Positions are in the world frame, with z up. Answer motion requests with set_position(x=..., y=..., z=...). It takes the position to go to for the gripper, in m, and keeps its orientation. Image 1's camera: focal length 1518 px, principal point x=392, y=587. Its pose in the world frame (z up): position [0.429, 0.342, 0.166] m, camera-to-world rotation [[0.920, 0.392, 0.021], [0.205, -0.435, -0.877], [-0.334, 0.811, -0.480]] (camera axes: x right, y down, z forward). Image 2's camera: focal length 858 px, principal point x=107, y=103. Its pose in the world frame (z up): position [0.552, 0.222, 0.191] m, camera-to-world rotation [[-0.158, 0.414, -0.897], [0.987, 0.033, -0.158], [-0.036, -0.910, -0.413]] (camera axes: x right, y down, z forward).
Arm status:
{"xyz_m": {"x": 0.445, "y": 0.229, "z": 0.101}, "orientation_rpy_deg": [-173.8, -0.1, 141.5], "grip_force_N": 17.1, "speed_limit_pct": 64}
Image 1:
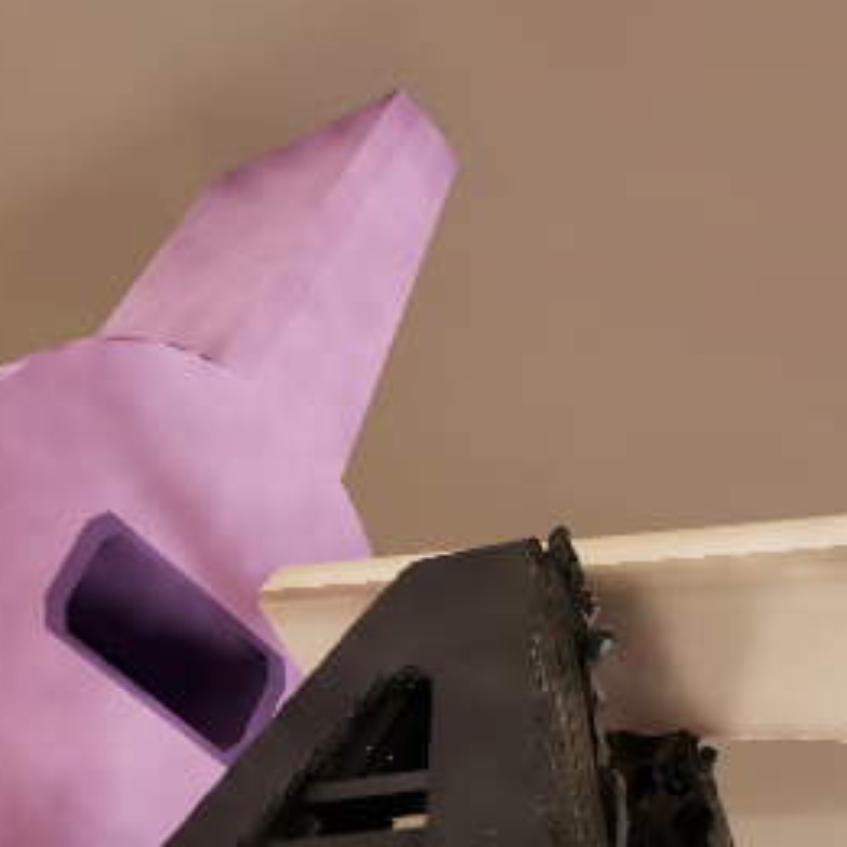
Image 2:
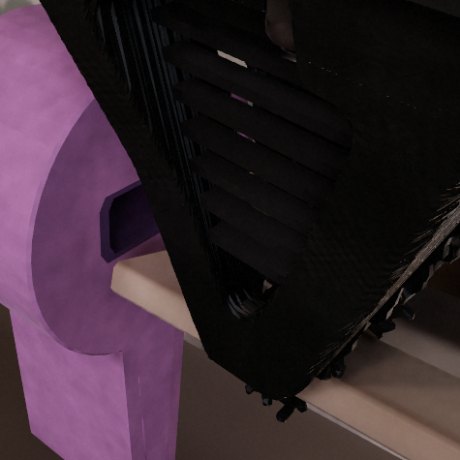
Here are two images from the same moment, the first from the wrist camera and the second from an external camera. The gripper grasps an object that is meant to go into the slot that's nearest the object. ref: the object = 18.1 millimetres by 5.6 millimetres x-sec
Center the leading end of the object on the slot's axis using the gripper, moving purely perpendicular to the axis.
set_position(x=0.437, y=0.235, z=0.106)
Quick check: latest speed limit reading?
64%
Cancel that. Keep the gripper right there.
set_position(x=0.445, y=0.229, z=0.101)
